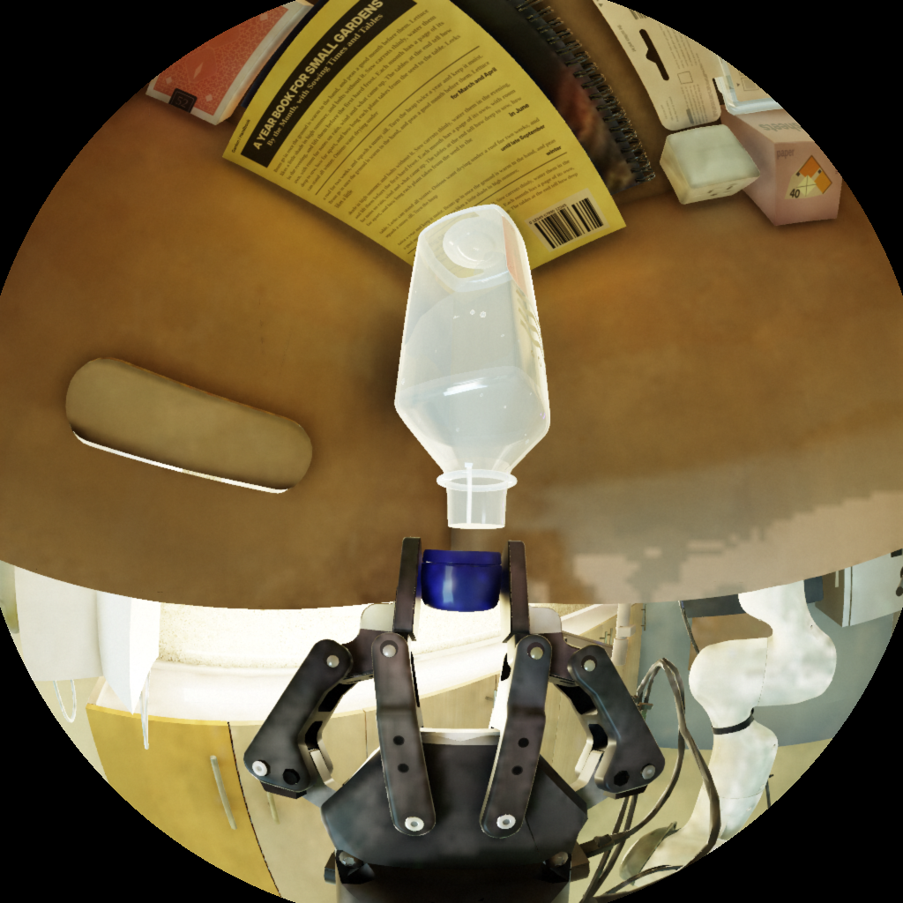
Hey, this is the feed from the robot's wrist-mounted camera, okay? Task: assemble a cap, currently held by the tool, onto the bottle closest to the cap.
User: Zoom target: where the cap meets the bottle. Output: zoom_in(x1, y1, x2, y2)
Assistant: zoom_in(390, 480, 560, 650)
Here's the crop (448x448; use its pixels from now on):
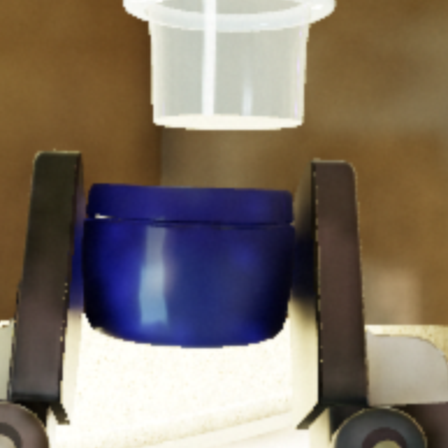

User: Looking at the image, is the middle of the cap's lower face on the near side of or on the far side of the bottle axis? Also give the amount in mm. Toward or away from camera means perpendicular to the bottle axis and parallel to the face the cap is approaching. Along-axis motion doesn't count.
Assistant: Unclear from this view: somewhere between 13.0 mm to the near side and 2.0 mm to the far side. A closer look or another angle would help.

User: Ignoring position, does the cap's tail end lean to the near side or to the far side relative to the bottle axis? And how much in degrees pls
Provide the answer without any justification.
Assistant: far side, 1 degree
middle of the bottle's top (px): (227, 123)
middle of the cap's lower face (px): (190, 187)
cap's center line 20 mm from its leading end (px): (185, 319)
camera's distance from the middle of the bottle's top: 13.4 cm
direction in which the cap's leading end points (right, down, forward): [0.04, -0.95, 0.30]
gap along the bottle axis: 10.1 mm
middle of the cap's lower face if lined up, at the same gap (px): (226, 188)
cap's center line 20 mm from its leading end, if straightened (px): (187, 320)
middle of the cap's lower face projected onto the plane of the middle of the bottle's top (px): (192, 121)
